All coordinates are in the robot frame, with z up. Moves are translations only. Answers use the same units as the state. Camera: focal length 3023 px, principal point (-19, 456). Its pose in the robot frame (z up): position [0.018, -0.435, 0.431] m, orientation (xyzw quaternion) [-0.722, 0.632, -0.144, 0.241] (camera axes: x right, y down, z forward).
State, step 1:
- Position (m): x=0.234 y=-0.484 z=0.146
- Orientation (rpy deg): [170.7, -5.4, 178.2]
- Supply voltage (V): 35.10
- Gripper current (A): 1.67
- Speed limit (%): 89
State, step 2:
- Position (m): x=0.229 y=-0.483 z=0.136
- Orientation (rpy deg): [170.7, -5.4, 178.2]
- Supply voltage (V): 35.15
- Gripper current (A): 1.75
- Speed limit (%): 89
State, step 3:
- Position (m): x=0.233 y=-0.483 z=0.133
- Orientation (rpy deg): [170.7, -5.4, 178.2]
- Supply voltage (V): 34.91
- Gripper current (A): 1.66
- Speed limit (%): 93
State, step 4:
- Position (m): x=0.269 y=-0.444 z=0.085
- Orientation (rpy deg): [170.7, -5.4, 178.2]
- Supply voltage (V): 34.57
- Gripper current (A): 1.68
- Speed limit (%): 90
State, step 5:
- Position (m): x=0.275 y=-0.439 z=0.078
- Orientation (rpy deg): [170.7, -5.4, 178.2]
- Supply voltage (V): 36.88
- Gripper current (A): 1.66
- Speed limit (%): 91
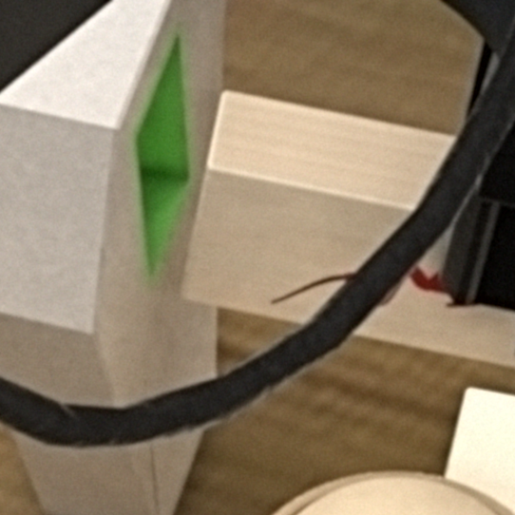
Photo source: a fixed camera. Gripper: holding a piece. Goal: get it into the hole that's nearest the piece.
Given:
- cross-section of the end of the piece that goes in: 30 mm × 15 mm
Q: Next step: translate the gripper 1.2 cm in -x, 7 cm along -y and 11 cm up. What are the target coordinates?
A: x=0.263 y=-0.509 z=0.188
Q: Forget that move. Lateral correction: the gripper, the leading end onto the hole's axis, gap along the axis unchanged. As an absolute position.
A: x=0.276 y=-0.439 z=0.083
